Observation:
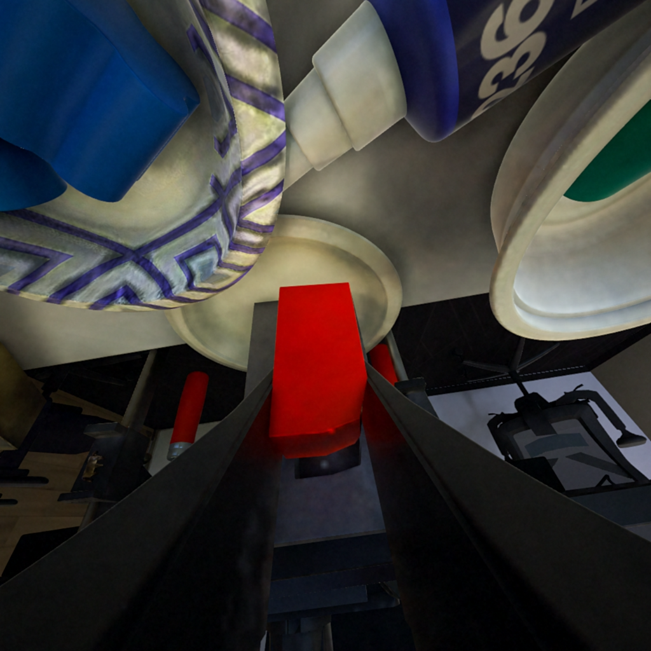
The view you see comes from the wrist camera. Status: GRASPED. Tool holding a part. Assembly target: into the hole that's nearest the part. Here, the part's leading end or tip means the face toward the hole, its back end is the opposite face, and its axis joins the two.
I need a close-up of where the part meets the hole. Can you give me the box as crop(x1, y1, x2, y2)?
crop(180, 240, 480, 540)
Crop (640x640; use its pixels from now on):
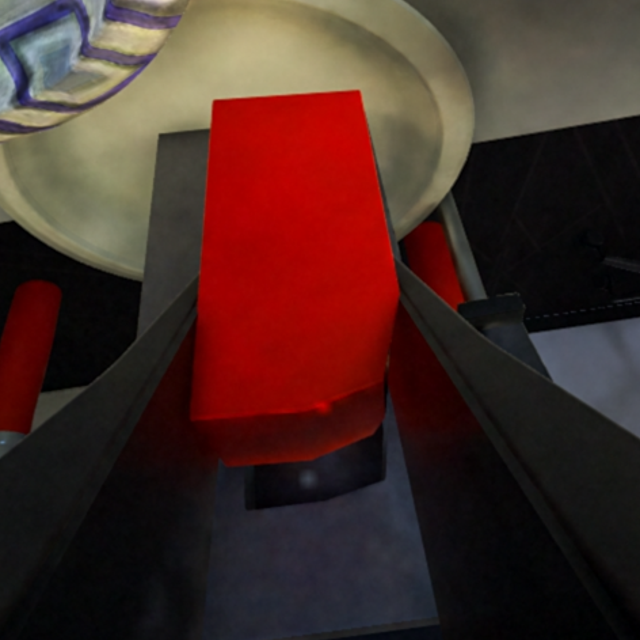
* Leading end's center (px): (301, 299)
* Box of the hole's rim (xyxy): [239, 232, 387, 507]
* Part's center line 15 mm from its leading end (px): (297, 261)
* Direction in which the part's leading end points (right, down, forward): [0.03, 0.63, 0.78]
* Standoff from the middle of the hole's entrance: 22 mm
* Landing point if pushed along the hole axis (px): (306, 341)

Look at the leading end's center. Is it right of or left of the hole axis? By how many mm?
0 mm

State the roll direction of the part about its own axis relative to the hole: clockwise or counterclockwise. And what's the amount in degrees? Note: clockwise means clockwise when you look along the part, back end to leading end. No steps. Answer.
Clockwise, 2°

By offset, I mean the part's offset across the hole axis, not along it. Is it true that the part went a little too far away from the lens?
Yes

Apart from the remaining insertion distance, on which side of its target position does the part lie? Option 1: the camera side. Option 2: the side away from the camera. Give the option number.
2

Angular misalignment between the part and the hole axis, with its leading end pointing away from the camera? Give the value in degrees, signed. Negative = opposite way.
0
